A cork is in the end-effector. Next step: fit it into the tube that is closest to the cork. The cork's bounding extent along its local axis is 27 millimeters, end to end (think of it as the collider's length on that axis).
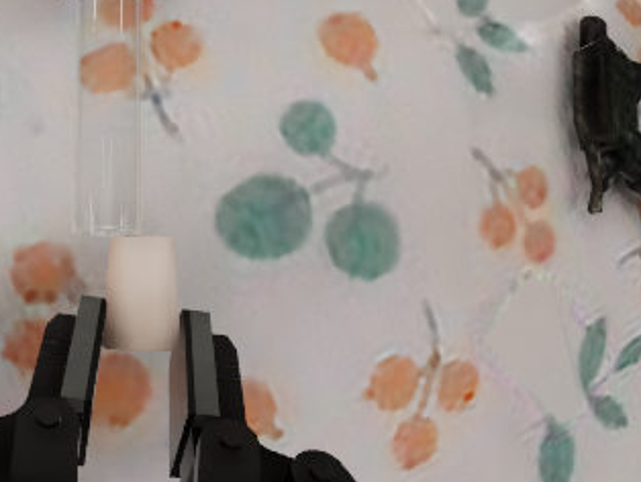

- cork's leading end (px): (142,237)
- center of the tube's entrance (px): (106,232)
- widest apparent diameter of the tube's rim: 62 px
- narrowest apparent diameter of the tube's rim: 6 px
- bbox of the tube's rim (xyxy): [75, 229, 137, 235]
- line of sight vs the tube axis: 84°
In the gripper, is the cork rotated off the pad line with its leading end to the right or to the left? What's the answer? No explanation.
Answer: left
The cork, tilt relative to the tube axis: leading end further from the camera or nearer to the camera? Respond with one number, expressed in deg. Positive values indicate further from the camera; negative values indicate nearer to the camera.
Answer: -2
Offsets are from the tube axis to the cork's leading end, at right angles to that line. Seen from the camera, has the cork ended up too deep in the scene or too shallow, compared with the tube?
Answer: Too shallow
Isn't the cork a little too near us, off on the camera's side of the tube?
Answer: Yes
